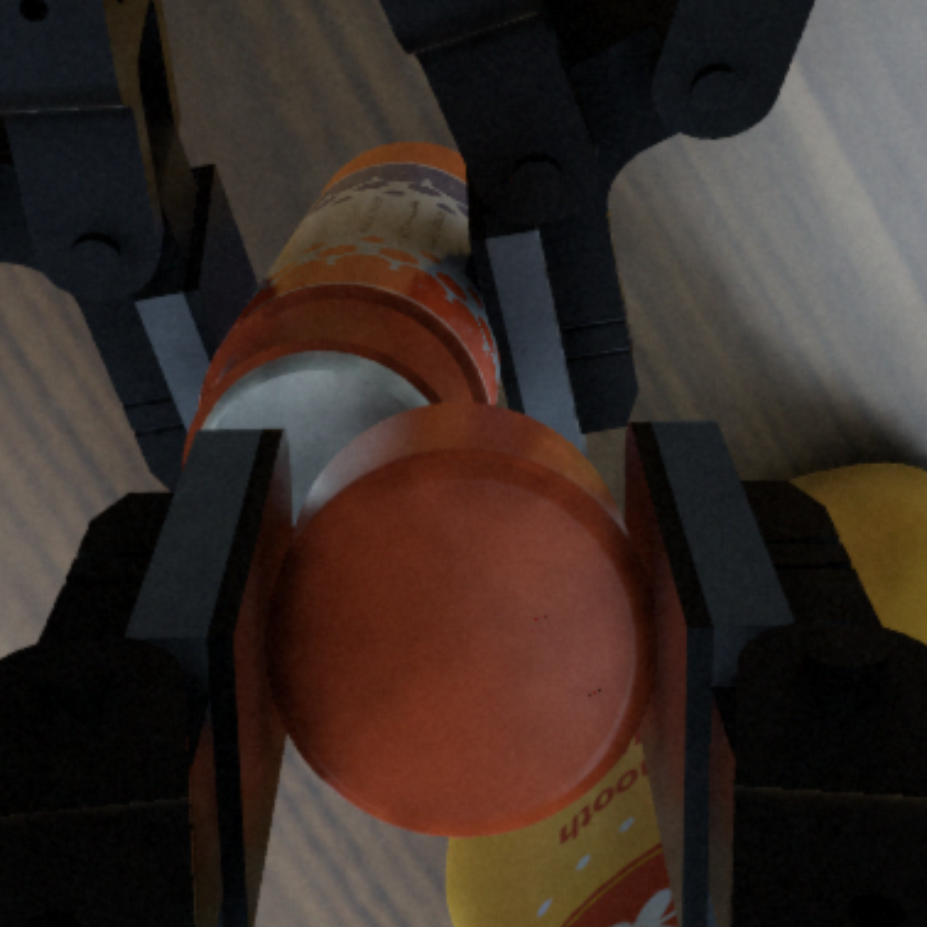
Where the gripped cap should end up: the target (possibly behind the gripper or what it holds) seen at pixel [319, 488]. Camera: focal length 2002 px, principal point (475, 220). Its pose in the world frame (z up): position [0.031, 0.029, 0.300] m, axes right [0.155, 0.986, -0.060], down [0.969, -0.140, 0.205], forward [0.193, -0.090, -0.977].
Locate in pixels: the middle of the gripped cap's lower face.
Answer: (459, 570)

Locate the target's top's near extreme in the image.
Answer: (354, 363)

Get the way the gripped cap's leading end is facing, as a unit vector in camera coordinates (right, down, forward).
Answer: [-0.02, -0.04, 1.00]

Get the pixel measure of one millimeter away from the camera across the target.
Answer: 11.2

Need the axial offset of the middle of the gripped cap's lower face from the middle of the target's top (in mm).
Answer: 9 mm

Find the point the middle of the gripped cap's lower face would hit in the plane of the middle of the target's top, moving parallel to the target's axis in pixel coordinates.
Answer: (466, 532)

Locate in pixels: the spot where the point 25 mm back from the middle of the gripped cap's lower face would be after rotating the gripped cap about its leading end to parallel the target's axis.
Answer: (434, 707)

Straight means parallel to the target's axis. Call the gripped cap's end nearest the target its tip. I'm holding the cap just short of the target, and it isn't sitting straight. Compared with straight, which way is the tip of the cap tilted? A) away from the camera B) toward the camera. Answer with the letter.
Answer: A

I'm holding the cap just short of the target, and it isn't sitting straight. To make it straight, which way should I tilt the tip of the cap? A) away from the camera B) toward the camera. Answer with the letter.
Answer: B

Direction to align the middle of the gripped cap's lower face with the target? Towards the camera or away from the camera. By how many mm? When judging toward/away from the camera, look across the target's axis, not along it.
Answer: 0 mm

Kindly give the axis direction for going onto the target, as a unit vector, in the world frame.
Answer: [0.00, 0.00, -1.00]

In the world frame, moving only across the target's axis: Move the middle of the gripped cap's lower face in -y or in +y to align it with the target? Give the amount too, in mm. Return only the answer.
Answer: -y, 12 mm

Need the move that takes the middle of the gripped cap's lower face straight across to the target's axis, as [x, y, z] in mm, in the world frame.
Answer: [-5.6, -11.7, 0.0]

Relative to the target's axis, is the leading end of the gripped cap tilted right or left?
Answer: Left
